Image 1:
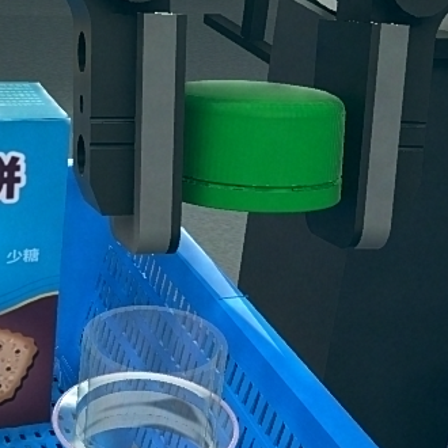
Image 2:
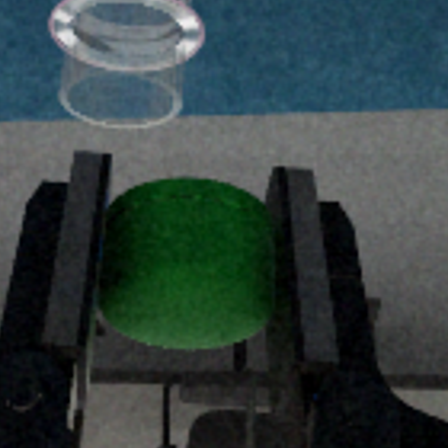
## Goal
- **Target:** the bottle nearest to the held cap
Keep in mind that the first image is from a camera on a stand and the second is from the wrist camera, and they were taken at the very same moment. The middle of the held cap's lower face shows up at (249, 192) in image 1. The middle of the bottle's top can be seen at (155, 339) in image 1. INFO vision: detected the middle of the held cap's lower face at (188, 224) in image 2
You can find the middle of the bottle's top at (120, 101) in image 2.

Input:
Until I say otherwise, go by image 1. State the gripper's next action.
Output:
Tilt the held cap's tail end 4 degrees right and 10 degrees to the near side, pivoting on its leading end. Move the held cap 13 mm left and 8 mm to the near side. Then slide it straight on.
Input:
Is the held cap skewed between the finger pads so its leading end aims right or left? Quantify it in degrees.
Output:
0 degrees
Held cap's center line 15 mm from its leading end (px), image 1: (254, 103)
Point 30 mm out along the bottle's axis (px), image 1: (173, 177)
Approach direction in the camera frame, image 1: [-0.14, 0.89, 0.44]
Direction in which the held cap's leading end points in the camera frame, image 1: [-0.07, 0.96, 0.27]
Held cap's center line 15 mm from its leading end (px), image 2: (186, 304)
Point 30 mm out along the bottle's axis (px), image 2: (106, 248)
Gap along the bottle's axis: 26 mm
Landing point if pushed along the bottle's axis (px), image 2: (193, 98)
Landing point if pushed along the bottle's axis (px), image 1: (229, 326)
